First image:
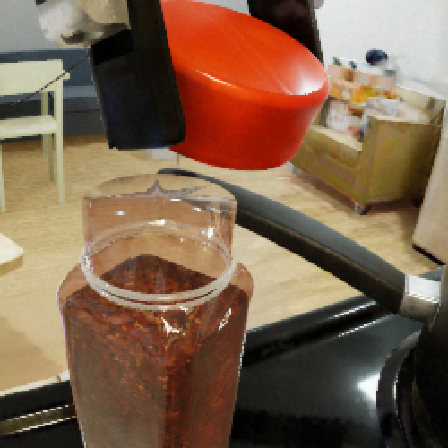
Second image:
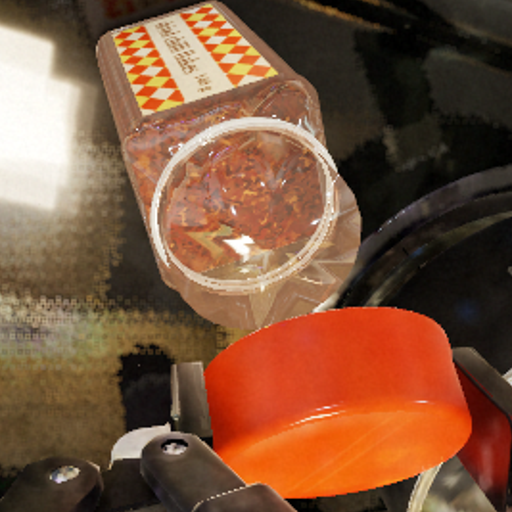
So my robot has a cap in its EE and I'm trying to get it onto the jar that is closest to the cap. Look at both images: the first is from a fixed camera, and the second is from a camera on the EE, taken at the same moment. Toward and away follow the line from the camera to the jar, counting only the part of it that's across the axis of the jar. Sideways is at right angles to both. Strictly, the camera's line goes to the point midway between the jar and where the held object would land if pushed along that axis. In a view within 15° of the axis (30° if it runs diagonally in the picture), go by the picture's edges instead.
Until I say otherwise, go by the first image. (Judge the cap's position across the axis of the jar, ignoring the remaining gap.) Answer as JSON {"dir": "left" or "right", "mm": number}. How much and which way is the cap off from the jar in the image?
{"dir": "right", "mm": 13}
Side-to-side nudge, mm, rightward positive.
-13 mm
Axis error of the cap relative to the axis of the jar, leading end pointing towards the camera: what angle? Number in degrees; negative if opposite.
-20
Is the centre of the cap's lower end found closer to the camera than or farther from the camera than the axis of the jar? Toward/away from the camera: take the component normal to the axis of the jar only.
closer
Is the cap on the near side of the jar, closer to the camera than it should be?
Yes
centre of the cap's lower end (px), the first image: [210, 105]
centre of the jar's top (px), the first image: [159, 198]
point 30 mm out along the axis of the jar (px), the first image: [165, 106]
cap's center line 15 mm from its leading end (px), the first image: [229, 61]
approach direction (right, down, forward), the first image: [-0.12, 0.87, 0.47]
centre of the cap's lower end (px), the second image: [322, 370]
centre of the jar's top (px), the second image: [267, 249]
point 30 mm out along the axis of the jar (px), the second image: [303, 315]
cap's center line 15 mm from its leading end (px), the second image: [335, 431]
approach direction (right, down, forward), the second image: [-0.19, -0.55, 0.81]
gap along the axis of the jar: 32 mm
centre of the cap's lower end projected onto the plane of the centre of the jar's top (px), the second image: [282, 294]
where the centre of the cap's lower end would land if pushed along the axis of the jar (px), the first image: [201, 209]
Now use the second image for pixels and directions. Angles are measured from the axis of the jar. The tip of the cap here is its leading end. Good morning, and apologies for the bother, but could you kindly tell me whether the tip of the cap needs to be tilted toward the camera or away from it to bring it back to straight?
Away
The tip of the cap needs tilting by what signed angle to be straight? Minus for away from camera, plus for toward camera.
-20°
